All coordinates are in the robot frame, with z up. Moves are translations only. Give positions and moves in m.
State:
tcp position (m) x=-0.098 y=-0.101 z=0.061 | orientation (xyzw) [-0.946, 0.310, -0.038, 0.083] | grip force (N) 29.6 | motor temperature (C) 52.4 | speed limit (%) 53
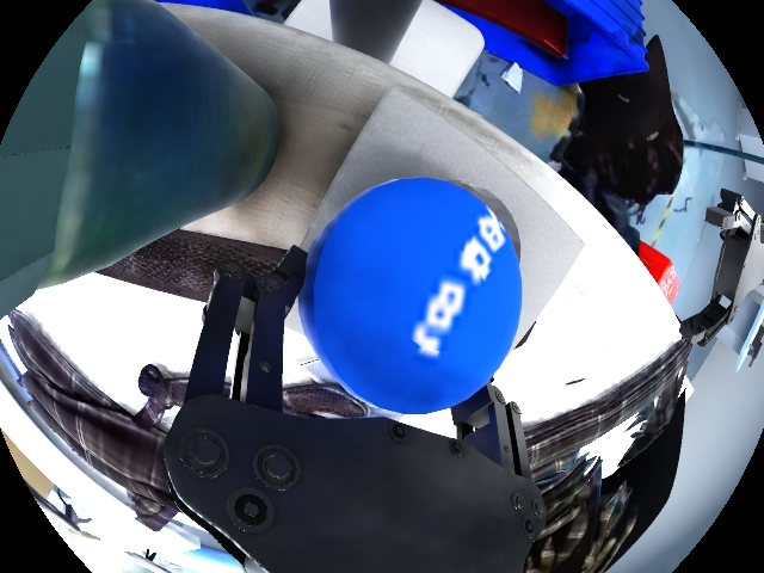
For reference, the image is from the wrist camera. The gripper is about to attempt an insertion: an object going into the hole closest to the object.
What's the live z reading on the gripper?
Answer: 0.061 m

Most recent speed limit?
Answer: 53%

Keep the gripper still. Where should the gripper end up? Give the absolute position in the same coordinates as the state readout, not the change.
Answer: x=-0.098 y=-0.101 z=0.061
